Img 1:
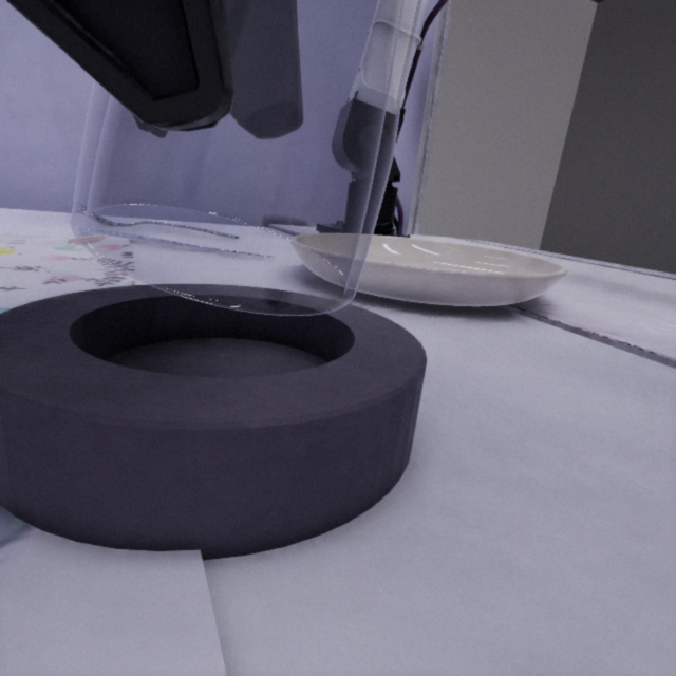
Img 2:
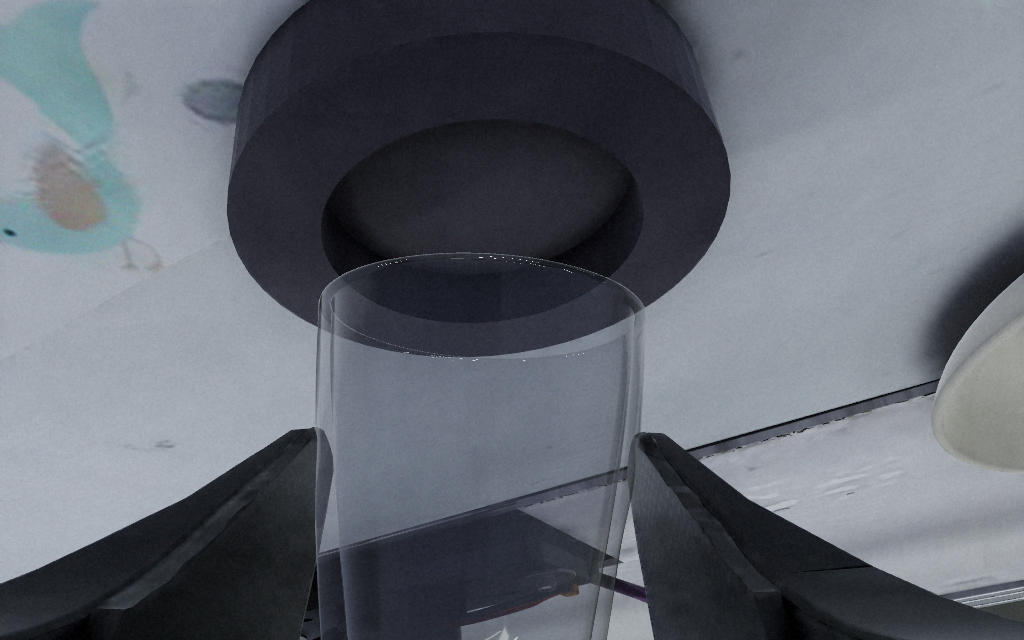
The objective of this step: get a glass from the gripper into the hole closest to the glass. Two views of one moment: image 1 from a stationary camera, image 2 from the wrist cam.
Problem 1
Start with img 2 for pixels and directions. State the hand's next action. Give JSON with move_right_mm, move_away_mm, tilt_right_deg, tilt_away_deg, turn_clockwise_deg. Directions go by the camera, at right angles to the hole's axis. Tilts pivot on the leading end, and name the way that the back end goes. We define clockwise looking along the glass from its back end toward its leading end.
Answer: {"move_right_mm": 1.6, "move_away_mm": -0.9, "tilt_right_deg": 7, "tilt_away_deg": -13, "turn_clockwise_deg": 0}
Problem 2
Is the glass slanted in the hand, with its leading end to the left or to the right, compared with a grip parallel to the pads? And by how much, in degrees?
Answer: Right, 2°
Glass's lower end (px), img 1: (227, 252)
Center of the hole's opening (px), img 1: (223, 324)
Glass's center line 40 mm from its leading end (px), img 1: (270, 60)
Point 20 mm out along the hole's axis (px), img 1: (225, 243)
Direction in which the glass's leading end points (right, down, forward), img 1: [-0.32, 0.85, 0.41]
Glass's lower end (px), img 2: (483, 315)
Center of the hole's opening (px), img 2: (484, 237)
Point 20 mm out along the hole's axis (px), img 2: (492, 319)
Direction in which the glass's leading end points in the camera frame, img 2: [0.03, -0.95, 0.32]
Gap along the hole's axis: 18 mm
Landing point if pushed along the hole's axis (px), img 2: (477, 241)
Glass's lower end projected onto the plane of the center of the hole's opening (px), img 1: (225, 326)
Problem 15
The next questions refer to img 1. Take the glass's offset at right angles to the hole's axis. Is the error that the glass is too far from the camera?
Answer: No
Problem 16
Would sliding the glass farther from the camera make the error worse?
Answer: No
